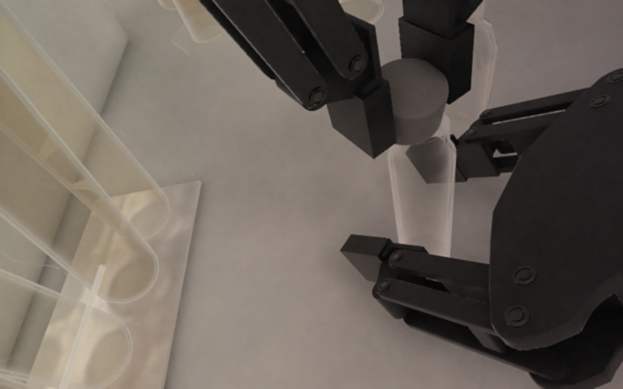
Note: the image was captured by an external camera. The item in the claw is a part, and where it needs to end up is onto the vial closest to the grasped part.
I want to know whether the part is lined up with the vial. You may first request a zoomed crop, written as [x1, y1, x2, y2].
[340, 70, 470, 200]
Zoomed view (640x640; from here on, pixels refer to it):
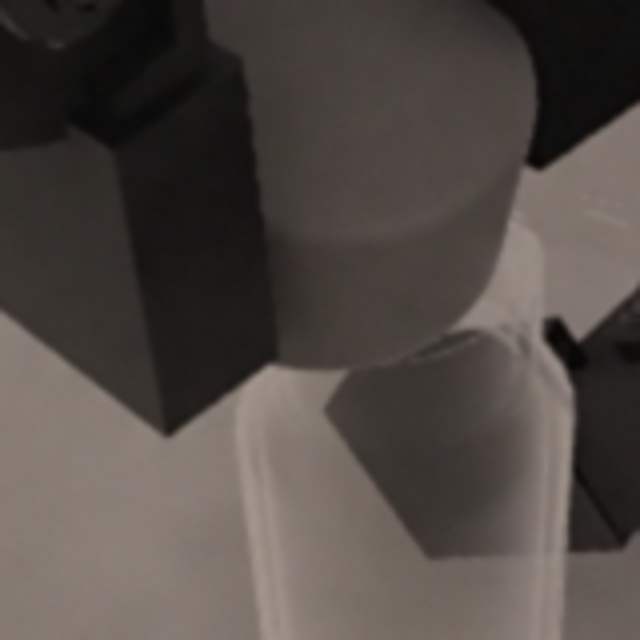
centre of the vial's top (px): [394, 254]
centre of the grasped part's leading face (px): [317, 229]
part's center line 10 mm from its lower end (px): [335, 108]
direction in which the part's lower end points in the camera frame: [0.11, 0.47, 0.88]
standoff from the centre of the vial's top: 3.0 mm
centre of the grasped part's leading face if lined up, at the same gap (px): [392, 216]
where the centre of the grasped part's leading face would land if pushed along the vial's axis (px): [321, 266]

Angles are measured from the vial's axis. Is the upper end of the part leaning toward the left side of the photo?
No

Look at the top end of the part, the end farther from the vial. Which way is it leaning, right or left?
Right

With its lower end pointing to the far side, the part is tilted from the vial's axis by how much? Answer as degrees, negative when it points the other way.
9.4

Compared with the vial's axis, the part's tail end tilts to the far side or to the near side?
near side

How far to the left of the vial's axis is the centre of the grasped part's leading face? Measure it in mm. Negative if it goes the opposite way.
4.1
